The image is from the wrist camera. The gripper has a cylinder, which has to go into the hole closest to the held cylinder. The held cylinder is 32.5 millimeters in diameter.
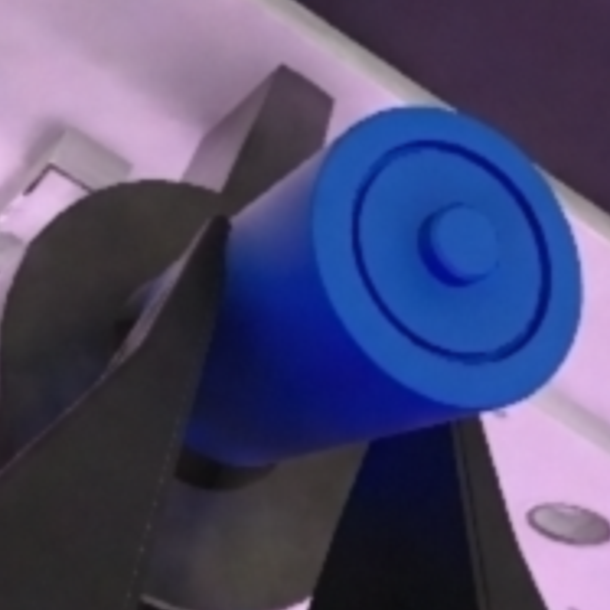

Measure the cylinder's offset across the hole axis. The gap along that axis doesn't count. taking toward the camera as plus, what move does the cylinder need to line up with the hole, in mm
+1.7 mm
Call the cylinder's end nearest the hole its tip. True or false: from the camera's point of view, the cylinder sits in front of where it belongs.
False
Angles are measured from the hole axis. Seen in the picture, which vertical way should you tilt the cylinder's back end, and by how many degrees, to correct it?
Up, 2°
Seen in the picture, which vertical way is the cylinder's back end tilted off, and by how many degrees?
Down, 2°
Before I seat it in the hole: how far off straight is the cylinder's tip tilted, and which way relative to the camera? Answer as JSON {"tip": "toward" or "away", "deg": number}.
{"tip": "away", "deg": 13}
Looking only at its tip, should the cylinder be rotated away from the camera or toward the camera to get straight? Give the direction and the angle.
Toward the camera, 13°
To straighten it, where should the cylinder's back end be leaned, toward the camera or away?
It should be leaned away from the camera.
